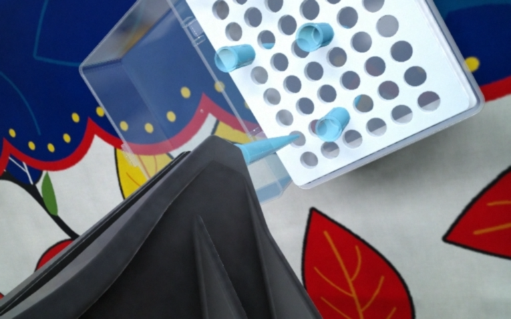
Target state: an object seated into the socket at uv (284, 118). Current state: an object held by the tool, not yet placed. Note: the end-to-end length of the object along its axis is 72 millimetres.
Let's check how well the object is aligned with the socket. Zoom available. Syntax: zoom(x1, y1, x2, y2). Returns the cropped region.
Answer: zoom(250, 90, 350, 190)
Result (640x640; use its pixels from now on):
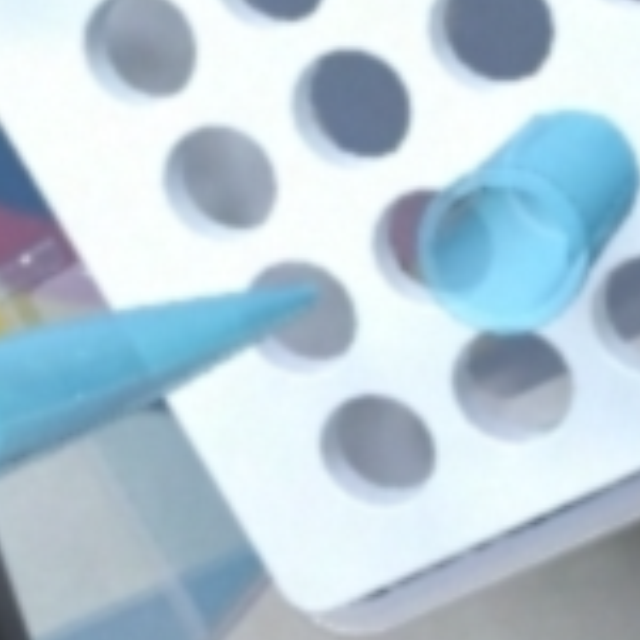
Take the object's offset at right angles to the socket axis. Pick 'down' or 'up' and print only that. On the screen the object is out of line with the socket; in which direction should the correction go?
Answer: up
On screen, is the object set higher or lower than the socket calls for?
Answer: lower
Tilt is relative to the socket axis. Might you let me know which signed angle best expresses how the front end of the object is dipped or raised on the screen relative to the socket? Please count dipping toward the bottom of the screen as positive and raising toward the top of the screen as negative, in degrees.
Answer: +8°
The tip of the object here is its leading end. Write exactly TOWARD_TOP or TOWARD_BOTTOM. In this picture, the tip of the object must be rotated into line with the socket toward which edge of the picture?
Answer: TOWARD_TOP
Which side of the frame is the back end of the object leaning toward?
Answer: Left
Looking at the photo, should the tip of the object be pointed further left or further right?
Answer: It should be pointed further left.
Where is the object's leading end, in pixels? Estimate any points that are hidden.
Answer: [309, 295]
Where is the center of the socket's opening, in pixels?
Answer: [218, 186]
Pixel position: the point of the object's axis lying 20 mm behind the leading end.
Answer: [186, 338]
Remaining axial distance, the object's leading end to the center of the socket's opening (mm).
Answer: 2.2 mm
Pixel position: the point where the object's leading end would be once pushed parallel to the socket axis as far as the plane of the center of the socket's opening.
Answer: [319, 286]
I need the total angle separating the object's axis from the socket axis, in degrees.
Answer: 9
